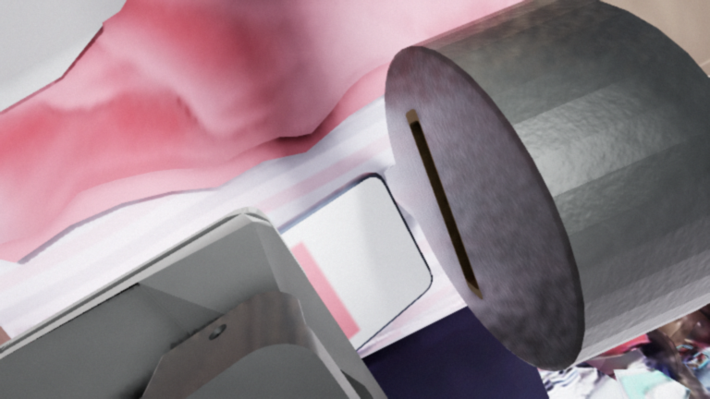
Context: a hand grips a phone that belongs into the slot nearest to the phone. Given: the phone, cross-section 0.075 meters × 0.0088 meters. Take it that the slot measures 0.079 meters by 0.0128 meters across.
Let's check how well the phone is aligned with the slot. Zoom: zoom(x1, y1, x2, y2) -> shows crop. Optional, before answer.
zoom(210, 60, 500, 350)
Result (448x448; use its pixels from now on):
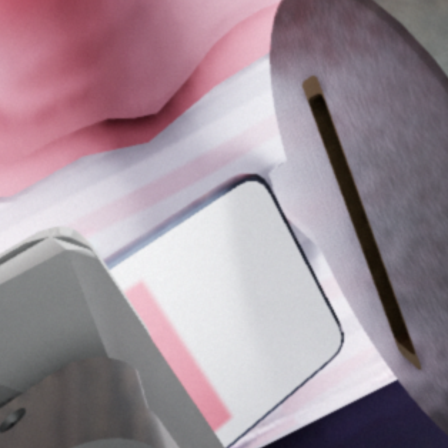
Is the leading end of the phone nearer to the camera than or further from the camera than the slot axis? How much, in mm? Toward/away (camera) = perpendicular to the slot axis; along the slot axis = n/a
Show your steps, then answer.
Leading end at (303, 258), slot at (362, 228)
Gap along the axis ≈ 14.3 mm
Pushed straight in, it lands at (341, 242)
Its miss has a component of 24.7 px further from the camera
Scale that way ≈ 0.89 px/mm
Offset = 24.7 / 0.89 = 27.8 mm
Final answer: 27.8 mm further
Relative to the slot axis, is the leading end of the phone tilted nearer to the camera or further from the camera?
Further
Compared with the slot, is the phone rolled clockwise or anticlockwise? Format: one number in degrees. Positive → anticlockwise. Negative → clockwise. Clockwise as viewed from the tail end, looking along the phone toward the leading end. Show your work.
Across its leading end, its midline runs from (259, 173) to (342, 333)
Matched to the slot, that would run from (254, 173) to (348, 336)
So it's rolled about 7° clockwise
Final answer: -7
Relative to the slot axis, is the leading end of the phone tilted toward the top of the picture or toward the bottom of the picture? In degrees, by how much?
13° up
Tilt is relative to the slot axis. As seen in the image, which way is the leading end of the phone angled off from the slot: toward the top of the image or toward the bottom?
top
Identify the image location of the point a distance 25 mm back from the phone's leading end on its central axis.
(246, 300)
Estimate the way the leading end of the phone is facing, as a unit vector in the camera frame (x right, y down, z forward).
[0.80, -0.54, 0.27]
